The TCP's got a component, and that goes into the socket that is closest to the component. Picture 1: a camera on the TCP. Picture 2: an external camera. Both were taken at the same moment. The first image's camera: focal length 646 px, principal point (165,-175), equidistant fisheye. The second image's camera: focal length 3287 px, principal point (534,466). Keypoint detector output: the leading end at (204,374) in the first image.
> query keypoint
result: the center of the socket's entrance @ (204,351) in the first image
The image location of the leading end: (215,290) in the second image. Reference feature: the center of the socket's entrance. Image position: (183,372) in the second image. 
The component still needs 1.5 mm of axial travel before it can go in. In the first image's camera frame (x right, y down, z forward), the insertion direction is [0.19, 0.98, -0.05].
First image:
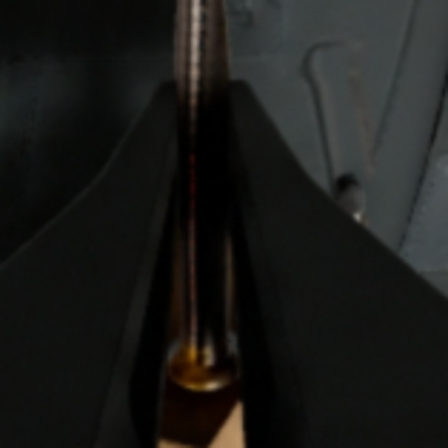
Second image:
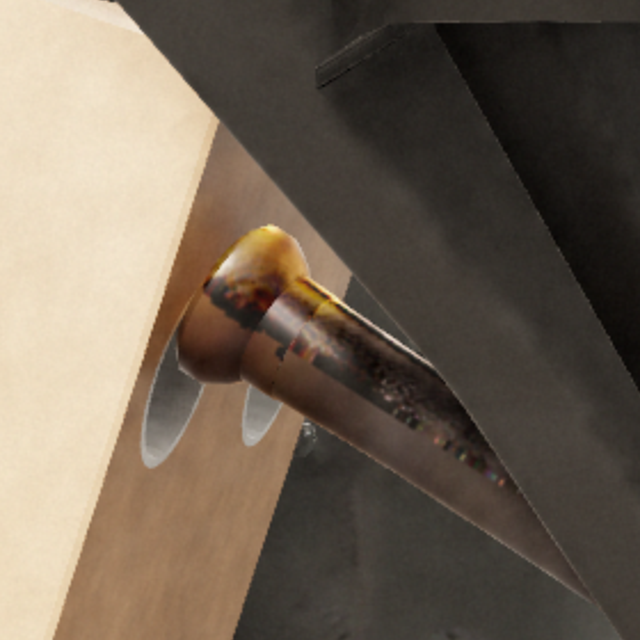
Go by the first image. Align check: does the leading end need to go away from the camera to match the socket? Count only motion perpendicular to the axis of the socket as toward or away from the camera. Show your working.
The first image: leading end at (204,374), socket at (204,351)
The second image: leading end at (215,290), socket at (183,372)
Let g be the gap along the axis, d the offset away from the first image's camera, and s the offset to the right in the first image
s ≈ -1.2 mm
In the first image it looks -4.8 mm out along the axis: 0.73 g + 0.69 d = -4.8
In the second image it looks 0.2 mm out along the axis: 0.97 g + 0.18 d - 0.18 s = 0.2
Solving: g = 1.6 mm, d = -8.6 mm
Final answer: yes
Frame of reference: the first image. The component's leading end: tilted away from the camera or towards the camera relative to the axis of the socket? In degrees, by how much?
towards, 8°
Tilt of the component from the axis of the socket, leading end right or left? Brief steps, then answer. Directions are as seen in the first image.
Leading end at (204,374)
50 mm back along its center line: (203,144)
If it were straight, that would be at (150,166)
The difference has a component of 58.7 px right
At about 6.09 px/mm, that's 58.7 / 6.09 = 9.6 mm
Its tail end leans asin(9.6 / 50) = 11° that way, so its leading end points left
Final answer: left
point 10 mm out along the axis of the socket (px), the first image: (195,318)
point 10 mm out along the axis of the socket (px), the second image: (297,414)
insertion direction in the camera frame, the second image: [-0.93, -0.33, 0.15]
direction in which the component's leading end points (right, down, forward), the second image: [-0.82, -0.53, 0.19]
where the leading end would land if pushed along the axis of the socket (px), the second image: (197,283)
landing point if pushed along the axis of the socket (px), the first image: (205,379)
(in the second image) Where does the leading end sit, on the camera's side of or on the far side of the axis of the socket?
camera's side
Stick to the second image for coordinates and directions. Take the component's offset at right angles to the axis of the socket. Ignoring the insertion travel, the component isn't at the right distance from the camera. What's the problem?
It's too close to the camera.
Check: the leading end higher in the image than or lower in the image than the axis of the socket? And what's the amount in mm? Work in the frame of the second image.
higher, 7.1 mm
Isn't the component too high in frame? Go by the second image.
Yes
